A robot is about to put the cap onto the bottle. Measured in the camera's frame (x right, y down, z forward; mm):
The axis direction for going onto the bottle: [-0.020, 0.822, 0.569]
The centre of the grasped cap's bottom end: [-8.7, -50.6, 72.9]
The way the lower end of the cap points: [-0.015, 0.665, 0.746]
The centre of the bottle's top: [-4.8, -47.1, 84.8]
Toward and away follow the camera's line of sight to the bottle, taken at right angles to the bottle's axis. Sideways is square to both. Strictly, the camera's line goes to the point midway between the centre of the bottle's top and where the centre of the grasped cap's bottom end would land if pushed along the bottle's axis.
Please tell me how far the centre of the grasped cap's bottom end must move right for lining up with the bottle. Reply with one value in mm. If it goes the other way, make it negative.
5
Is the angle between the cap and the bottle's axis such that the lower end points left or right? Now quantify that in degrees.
1° right
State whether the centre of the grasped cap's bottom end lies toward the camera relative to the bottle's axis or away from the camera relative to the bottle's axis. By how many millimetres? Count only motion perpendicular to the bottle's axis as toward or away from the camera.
7 mm toward
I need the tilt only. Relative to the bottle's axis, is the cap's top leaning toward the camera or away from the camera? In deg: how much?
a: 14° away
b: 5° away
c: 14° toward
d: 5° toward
c
